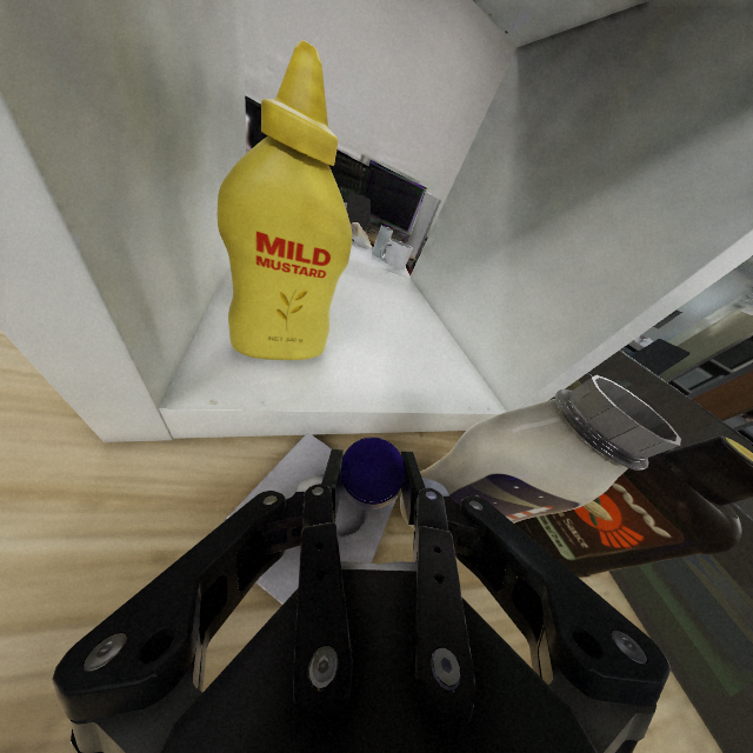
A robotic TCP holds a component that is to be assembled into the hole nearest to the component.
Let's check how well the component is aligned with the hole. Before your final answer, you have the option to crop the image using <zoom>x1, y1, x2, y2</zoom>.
<zoom>260, 410, 420, 570</zoom>
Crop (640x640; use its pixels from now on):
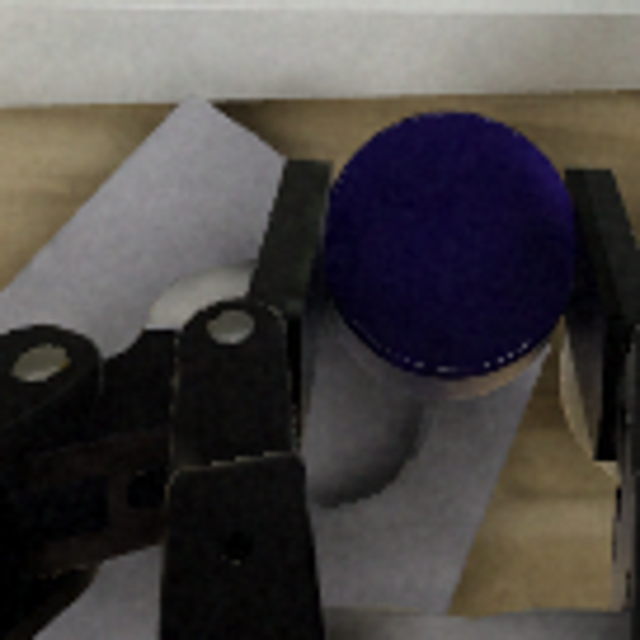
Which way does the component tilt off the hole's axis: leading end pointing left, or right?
Right
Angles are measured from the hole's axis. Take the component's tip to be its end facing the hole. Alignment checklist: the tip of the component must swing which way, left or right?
left
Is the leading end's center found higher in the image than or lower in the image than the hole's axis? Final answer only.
Higher
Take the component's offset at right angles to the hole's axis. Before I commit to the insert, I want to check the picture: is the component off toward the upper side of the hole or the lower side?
It's off toward the upper side in the picture.
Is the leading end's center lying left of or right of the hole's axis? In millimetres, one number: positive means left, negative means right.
-8
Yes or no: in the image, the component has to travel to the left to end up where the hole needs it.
Yes
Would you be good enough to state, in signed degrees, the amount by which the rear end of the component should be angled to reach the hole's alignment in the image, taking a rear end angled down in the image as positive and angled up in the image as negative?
-5.8°
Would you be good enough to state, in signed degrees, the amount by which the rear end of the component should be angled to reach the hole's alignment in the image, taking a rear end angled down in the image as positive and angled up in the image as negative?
-5.8°
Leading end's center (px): (446, 259)
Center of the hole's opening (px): (333, 371)
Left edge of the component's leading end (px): (323, 251)
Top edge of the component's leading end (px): (448, 141)
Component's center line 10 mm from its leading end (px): (450, 239)
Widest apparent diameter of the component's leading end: 260 px
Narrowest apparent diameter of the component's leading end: 246 px
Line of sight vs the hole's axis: 20.8°
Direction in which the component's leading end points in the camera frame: [-0.07, 0.65, 0.76]
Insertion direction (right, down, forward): [-0.35, 0.68, 0.65]
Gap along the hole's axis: 39 mm
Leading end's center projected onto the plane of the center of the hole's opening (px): (377, 339)
